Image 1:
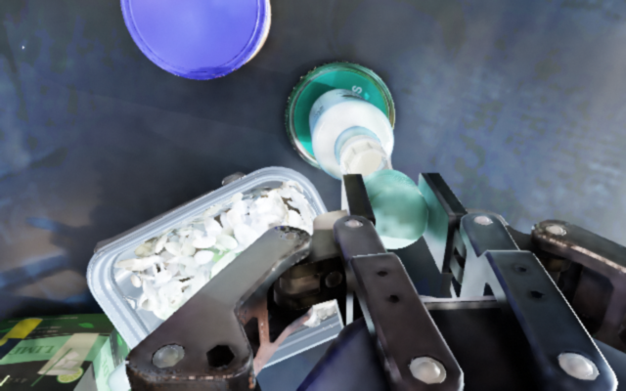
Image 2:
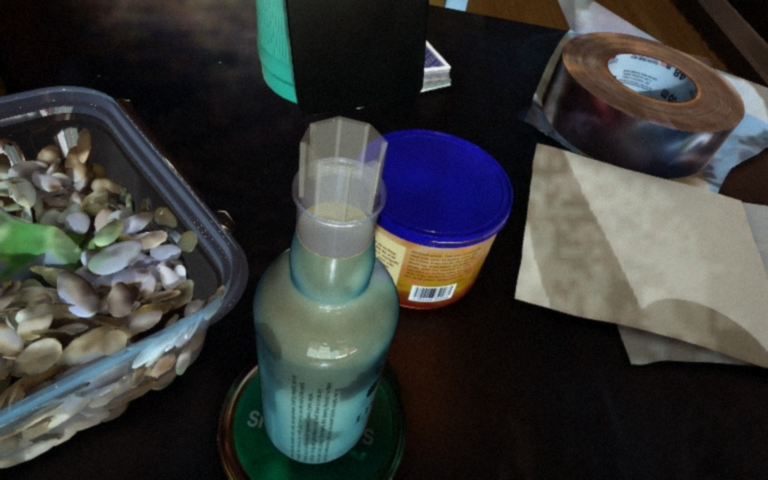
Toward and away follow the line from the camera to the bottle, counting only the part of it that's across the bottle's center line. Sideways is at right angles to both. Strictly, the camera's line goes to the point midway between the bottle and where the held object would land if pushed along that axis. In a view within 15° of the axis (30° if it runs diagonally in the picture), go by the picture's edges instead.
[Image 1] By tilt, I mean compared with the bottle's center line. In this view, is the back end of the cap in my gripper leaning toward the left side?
Yes
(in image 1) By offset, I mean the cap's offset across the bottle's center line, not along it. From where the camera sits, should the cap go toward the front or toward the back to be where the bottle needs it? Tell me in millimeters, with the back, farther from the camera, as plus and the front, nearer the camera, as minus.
-6.8 mm
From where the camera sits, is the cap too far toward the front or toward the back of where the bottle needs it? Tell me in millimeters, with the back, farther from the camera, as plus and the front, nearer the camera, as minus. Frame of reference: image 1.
+6.8 mm
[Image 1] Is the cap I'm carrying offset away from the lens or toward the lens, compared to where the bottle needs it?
It's offset away from the lens.
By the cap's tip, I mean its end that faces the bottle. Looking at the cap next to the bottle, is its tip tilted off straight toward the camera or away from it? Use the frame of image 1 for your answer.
Its tip is tilted off toward the camera.
